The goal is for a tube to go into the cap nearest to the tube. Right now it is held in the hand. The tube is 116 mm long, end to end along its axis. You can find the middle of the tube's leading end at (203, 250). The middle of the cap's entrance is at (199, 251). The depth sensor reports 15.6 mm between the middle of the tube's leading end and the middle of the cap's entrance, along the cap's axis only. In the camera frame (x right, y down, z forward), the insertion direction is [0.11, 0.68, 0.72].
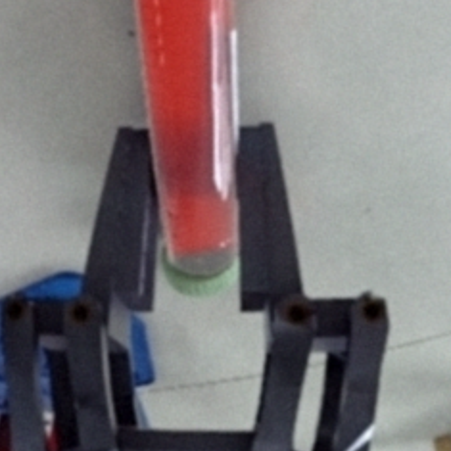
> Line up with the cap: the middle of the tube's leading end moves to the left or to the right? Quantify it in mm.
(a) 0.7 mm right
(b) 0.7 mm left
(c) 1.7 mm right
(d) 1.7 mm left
d
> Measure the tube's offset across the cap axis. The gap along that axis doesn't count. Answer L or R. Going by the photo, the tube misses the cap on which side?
R
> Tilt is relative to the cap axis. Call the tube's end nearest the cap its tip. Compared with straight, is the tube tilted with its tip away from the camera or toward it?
It's tilted with its tip toward the camera.
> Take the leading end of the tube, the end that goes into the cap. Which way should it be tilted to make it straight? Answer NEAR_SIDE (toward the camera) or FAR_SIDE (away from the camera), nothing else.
FAR_SIDE
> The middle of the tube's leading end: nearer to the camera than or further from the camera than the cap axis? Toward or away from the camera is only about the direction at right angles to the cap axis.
nearer
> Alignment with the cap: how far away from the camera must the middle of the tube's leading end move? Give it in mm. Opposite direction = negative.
+14.9
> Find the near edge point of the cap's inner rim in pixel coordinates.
(204, 276)
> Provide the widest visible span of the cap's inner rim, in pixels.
65
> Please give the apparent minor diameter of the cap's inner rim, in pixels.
47
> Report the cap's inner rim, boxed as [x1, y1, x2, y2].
[167, 229, 231, 276]
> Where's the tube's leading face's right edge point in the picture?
(238, 245)
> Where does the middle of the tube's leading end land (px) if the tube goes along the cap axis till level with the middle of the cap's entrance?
(208, 276)
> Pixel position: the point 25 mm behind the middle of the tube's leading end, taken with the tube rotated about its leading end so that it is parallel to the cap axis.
(193, 200)
